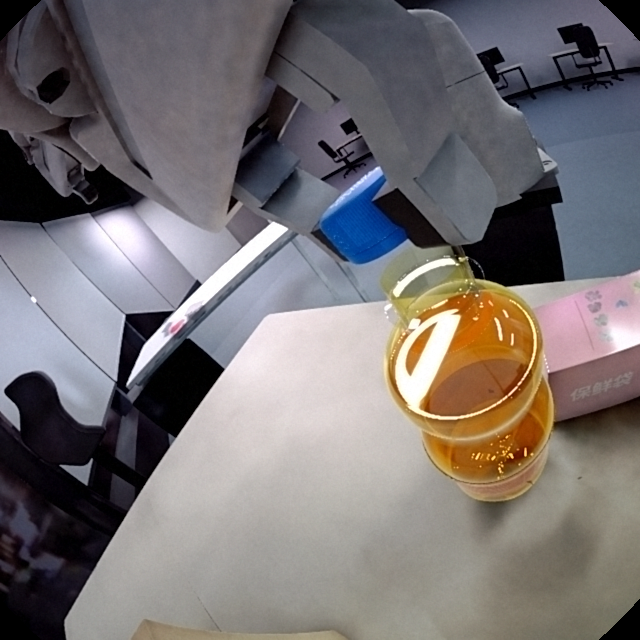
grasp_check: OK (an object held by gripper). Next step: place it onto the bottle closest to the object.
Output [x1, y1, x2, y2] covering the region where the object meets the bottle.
[330, 130, 560, 360]
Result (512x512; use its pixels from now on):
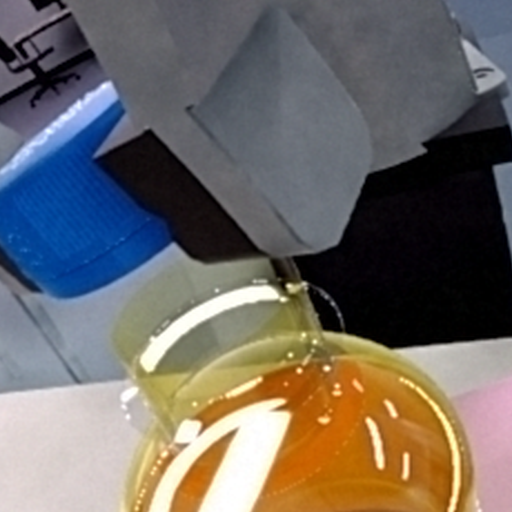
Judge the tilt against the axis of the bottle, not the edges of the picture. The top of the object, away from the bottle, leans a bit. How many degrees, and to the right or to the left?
7.7° to the left
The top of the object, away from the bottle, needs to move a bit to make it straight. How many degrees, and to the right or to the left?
7.7° to the right
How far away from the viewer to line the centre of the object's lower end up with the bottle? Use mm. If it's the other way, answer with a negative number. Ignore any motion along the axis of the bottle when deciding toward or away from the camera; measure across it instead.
-2.2
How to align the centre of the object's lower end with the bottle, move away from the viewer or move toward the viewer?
toward
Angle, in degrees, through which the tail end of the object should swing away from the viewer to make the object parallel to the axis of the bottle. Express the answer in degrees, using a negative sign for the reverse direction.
-4.5
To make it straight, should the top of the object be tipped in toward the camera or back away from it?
It should be tipped 4.5 degrees in toward the camera.
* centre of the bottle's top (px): [218, 335]
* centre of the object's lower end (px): [138, 223]
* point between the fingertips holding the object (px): [176, 246]
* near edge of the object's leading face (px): [155, 259]
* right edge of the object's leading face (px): [230, 154]
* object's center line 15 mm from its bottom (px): [56, 125]
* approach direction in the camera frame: [0.57, 0.68, 0.45]
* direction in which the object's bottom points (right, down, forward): [0.67, 0.66, 0.34]
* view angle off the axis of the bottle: 57.5 deg
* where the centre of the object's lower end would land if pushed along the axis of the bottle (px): [200, 334]
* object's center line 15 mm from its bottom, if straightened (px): [71, 117]
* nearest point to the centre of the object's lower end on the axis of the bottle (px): [156, 221]
